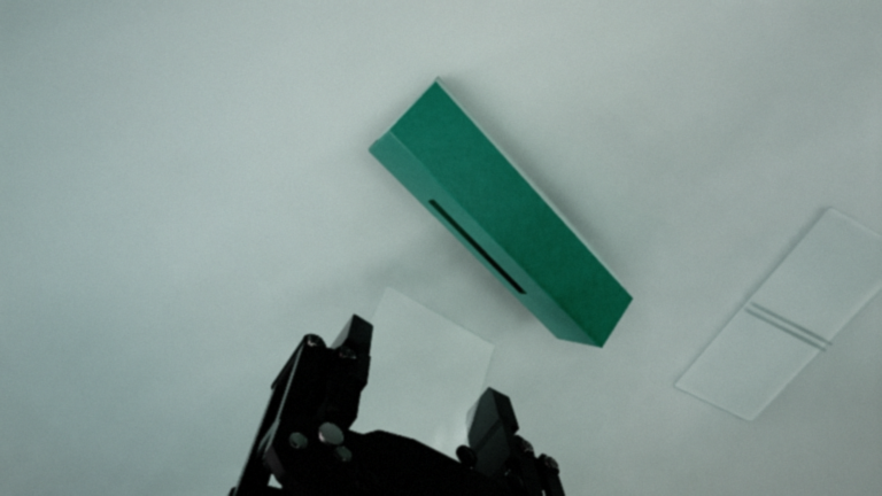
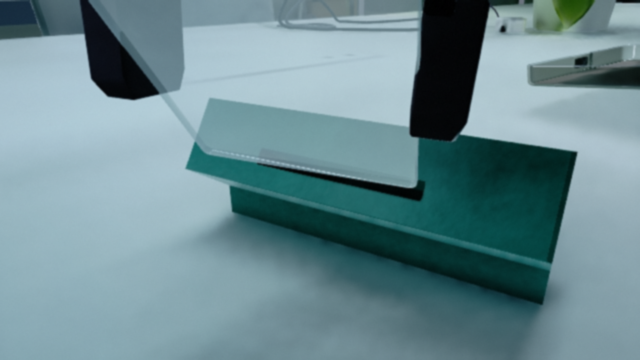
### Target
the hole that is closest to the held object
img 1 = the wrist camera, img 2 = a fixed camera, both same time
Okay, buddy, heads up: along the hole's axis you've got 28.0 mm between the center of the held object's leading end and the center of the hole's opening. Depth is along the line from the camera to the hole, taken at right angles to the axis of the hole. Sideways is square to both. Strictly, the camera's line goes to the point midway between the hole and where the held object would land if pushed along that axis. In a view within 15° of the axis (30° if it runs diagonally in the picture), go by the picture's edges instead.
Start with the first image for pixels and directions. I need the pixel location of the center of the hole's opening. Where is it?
(478, 248)
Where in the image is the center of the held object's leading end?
(443, 315)
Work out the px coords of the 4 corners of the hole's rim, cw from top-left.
(427, 200), (433, 198), (527, 294), (520, 293)
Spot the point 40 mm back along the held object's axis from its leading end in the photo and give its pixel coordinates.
(405, 415)
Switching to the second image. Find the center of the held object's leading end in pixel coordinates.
(304, 167)
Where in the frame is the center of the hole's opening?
(332, 171)
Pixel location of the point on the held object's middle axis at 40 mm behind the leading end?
(249, 35)
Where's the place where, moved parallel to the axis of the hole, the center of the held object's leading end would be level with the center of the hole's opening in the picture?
(350, 193)
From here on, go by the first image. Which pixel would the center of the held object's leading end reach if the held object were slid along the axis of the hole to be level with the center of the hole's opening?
(485, 261)
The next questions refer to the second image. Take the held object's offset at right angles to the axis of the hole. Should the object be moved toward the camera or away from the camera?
away from the camera
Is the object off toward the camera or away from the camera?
toward the camera
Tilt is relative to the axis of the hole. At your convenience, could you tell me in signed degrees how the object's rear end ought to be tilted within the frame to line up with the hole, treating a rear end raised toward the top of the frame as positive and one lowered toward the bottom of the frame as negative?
-19°
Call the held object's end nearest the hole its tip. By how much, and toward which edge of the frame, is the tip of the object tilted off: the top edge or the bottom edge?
19° toward the bottom edge
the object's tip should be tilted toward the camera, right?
yes
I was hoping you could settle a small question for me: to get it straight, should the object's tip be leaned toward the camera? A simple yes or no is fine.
Yes
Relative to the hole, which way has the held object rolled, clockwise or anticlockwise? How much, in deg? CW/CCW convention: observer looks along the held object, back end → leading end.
Anticlockwise, 7°
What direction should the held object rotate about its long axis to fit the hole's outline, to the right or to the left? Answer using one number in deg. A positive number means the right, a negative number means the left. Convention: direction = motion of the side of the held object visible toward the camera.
-7
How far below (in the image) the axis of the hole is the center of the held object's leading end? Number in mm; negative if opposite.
2.8
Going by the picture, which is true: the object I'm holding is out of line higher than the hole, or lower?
lower
